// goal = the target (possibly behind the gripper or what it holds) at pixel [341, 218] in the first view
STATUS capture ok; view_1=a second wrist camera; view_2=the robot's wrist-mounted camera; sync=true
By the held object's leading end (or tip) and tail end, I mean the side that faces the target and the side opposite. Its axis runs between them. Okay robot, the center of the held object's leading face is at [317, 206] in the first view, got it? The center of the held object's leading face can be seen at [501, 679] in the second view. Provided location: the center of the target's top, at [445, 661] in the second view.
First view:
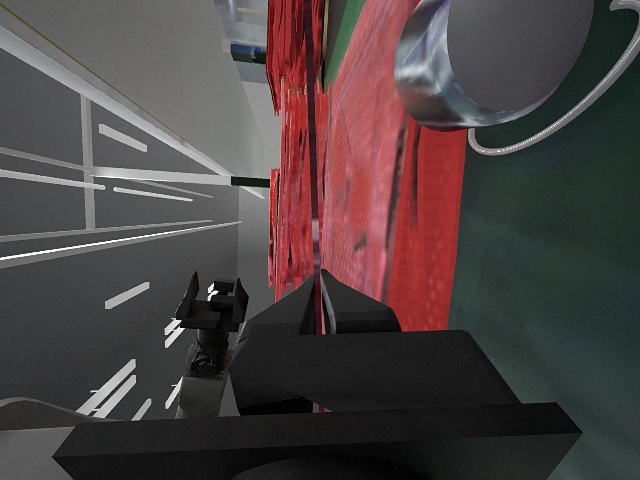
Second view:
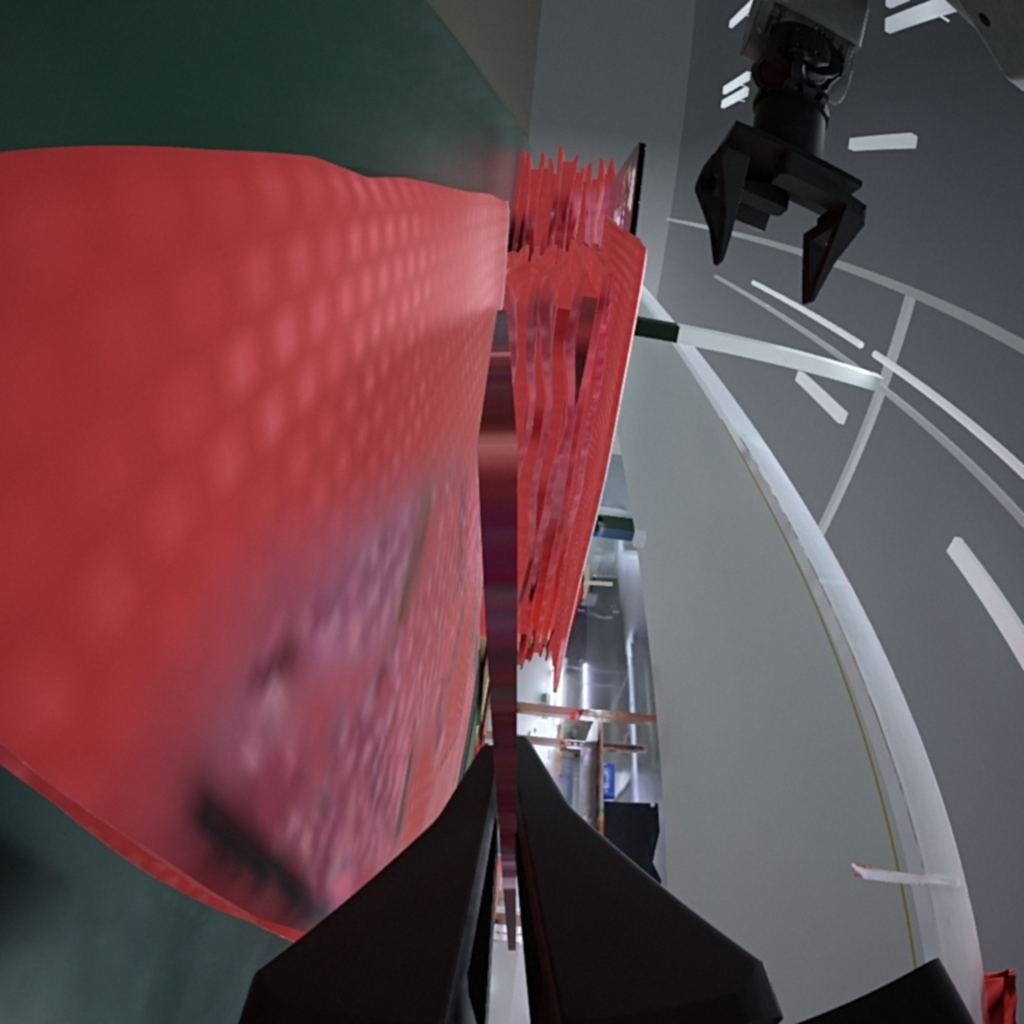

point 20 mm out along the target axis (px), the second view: [502, 670]
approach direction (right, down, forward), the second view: [-0.99, -0.13, 0.04]
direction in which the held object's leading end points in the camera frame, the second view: [-1.00, 0.01, -0.01]
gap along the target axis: 20.1 mm
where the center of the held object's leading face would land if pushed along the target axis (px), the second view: [447, 671]
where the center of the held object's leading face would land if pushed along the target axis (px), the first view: [341, 208]

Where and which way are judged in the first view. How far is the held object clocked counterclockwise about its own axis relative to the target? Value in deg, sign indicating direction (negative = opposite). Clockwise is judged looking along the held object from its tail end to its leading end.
-4

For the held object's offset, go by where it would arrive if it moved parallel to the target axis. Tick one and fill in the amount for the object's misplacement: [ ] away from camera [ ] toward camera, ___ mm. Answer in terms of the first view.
Away from camera, 2.4 mm

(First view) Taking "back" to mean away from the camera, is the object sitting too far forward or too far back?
too far back

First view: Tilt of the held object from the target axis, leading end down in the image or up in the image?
up

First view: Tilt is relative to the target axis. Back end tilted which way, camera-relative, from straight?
Away from the camera.

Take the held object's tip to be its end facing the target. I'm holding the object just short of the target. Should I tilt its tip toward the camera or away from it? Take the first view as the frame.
Away from the camera.

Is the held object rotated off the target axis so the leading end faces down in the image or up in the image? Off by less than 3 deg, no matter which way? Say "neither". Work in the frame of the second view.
down
